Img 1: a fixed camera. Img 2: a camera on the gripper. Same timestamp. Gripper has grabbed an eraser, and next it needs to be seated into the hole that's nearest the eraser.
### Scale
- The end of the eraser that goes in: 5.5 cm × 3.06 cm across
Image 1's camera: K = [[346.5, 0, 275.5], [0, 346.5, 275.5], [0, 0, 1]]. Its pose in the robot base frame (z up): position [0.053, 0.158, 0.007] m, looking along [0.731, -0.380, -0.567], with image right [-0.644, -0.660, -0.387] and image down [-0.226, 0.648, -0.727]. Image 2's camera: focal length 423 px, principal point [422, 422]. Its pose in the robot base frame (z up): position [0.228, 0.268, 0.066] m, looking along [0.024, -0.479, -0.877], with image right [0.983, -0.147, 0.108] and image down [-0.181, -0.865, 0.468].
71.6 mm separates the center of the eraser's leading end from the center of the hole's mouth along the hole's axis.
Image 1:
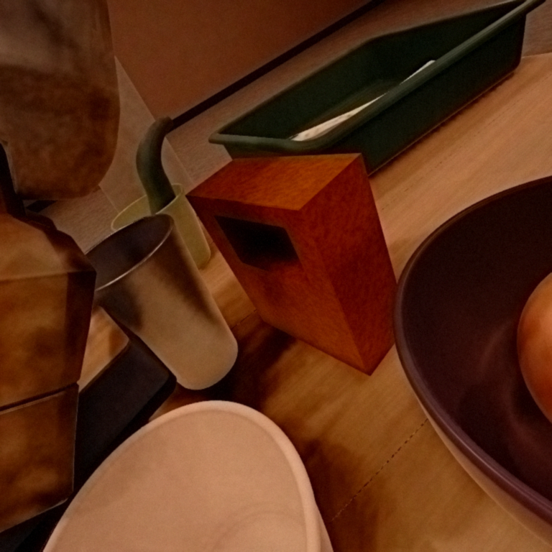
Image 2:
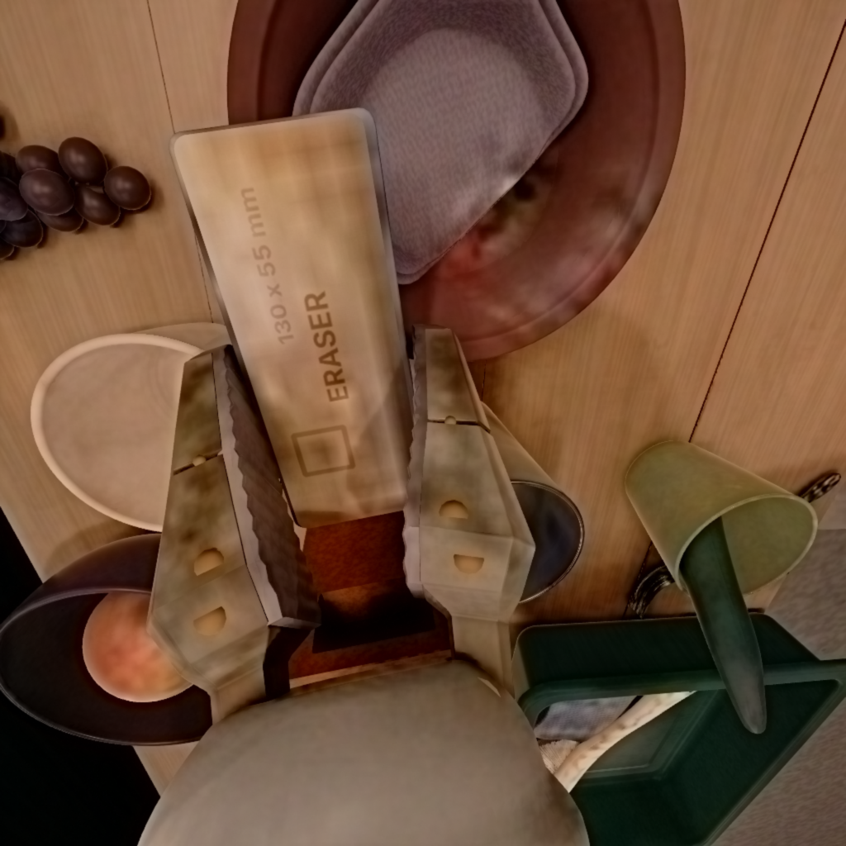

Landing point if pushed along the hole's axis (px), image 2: [396, 607]
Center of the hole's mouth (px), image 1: [259, 248]
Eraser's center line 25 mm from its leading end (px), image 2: [353, 444]

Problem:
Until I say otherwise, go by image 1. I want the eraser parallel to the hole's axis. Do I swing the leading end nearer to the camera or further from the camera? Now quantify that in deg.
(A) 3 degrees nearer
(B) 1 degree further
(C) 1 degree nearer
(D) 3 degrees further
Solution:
D

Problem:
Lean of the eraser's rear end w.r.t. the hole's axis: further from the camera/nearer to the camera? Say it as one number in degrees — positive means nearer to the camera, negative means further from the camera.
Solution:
-3

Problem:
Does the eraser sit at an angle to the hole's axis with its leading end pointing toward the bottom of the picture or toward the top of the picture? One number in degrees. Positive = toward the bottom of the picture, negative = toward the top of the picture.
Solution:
-4
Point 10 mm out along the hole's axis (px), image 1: [245, 260]

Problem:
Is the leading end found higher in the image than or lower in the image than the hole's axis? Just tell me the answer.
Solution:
Higher

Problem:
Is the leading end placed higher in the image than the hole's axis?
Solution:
Yes
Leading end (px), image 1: [136, 338]

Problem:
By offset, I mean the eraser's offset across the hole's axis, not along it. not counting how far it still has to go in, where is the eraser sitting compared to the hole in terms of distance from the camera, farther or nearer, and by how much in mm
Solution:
farther, 9.4 mm
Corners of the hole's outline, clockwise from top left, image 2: [319, 593], [426, 572], [435, 629], [311, 654]
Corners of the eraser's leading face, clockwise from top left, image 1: [97, 302], [140, 337], [181, 380], [131, 340]
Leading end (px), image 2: [366, 496]
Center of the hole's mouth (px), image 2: [373, 610]
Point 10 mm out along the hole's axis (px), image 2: [369, 597]
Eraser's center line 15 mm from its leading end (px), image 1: [110, 364]

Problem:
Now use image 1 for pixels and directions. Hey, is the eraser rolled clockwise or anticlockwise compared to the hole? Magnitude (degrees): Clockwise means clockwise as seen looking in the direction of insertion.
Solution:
1 degree anticlockwise
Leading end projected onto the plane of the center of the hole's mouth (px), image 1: [245, 242]
